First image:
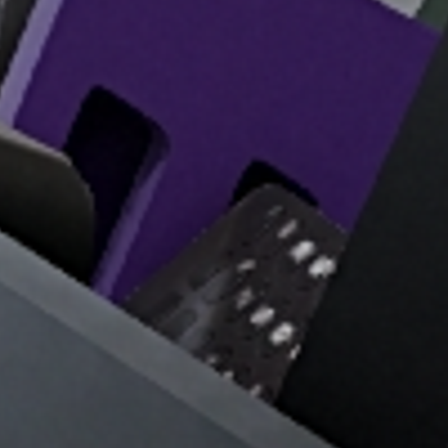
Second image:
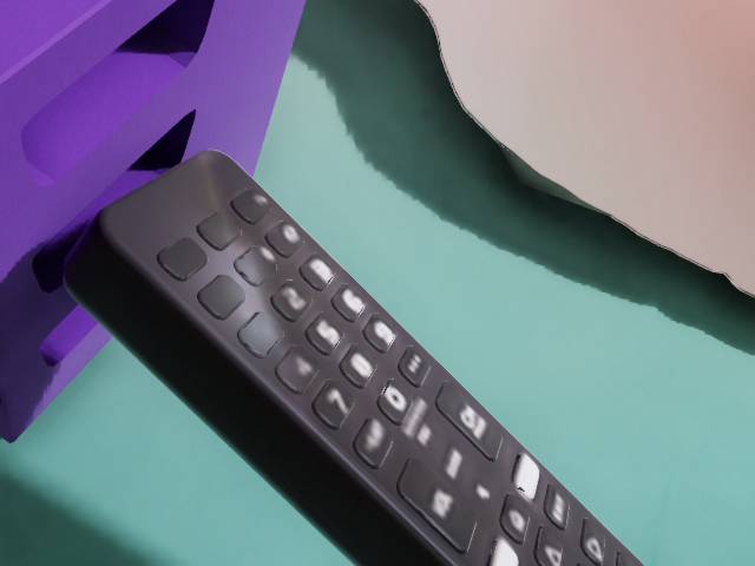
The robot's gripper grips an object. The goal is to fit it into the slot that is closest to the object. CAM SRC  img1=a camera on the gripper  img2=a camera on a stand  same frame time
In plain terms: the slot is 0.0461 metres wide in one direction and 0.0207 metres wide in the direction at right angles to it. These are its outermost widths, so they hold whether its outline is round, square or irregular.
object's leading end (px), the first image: (207,274)
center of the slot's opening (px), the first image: (248,273)
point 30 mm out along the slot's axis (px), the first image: (288,304)
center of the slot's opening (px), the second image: (118,204)
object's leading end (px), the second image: (134,203)
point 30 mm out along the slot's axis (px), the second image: (243,293)
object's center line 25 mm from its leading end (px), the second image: (232,299)
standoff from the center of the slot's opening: 5.6 mm
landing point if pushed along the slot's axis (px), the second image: (109,186)
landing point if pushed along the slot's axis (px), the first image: (201,269)
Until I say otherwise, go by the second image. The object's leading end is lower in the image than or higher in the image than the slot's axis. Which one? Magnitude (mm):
1.8 mm higher
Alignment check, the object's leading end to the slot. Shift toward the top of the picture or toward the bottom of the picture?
down
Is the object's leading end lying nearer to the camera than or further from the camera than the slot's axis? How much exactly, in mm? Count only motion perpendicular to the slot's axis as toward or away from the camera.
10.3 mm nearer
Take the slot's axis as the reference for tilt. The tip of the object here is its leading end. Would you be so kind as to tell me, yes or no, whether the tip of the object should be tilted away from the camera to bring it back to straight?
Yes
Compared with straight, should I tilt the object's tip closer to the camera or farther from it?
Farther from the camera.
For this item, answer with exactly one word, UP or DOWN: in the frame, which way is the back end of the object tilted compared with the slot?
DOWN
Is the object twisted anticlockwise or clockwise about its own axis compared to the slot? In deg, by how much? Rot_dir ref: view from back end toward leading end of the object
28° clockwise
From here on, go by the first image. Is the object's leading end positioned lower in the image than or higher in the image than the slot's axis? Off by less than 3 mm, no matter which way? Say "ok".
ok
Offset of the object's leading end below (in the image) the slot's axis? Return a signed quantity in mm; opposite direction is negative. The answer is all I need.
-1.4
